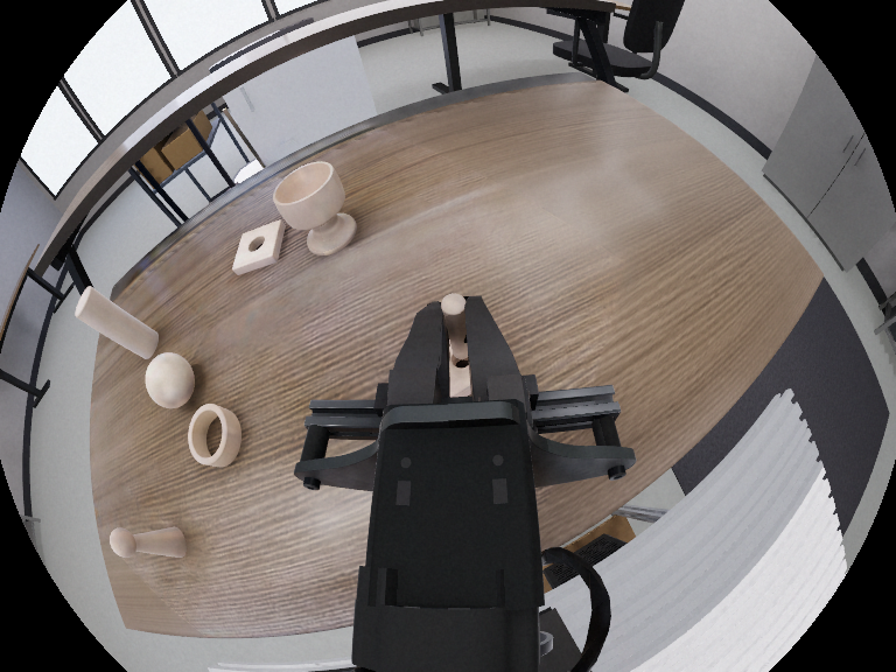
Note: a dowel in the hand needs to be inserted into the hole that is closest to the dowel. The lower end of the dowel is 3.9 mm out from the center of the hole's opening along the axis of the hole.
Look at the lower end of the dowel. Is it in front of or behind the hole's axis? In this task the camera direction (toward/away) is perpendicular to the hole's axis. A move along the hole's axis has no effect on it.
Behind

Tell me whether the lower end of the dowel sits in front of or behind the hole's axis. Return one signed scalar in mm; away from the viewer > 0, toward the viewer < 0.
+2.3

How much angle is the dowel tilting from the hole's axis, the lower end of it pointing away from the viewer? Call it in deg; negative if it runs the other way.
+2.1

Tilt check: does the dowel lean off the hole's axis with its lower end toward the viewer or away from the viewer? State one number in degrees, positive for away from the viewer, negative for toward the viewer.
+2.1

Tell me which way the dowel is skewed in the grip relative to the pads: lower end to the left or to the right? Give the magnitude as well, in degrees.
0.5° right

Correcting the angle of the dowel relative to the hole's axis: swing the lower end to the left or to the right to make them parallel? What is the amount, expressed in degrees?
0.2° right
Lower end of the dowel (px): [461, 350]
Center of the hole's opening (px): [461, 358]
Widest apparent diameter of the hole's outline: 20 px
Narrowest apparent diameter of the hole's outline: 18 px
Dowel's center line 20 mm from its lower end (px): [458, 335]
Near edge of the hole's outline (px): [463, 367]
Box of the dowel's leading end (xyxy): [452, 342, 470, 359]
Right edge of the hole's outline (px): [471, 356]
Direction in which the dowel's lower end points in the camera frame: [0.10, 0.39, 0.92]
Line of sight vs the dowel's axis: 20.6°
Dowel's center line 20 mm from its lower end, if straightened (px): [458, 333]
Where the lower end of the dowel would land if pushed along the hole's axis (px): [462, 353]
